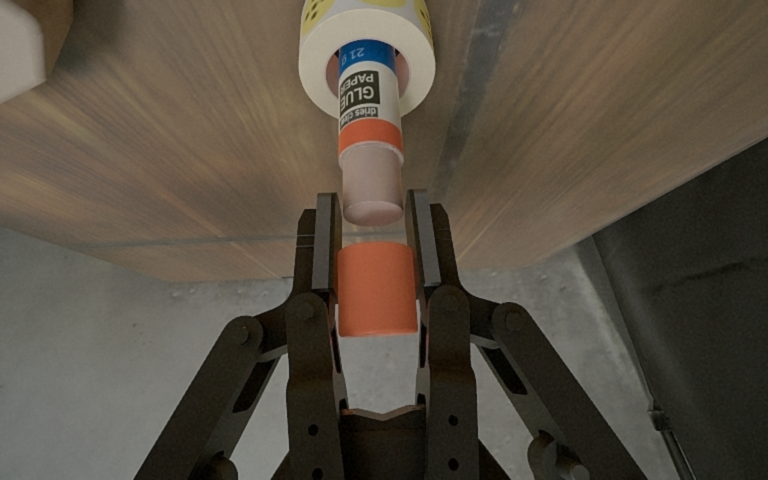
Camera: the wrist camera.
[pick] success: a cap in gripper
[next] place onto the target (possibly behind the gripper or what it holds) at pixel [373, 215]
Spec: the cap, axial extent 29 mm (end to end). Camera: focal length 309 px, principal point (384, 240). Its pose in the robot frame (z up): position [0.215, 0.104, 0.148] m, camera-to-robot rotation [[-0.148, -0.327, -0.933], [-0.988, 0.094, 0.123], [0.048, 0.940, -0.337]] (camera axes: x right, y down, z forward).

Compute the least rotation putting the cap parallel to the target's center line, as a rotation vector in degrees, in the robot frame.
[0, 1, 0]
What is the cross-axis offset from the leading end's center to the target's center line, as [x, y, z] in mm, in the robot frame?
[-3.0, 0.5, 0.0]
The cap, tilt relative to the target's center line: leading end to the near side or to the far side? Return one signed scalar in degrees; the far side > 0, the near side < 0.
-1
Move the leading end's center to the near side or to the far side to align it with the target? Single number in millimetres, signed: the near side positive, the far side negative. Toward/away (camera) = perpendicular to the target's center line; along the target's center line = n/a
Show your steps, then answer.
Leading end at (375, 253), target at (373, 215)
Gap along the axis ≈ 16.5 mm
Pushed straight on, it lands at (373, 212)
Its miss has a component of 3.3 px to the near side
Scale that way ≈ 1.08 px/mm
Offset = 3.3 / 1.08 = 3.1 mm
Answer: -3.1
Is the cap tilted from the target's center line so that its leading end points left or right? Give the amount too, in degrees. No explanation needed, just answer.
0°
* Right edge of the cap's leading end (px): (412, 251)
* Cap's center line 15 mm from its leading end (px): (376, 294)
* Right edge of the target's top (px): (404, 214)
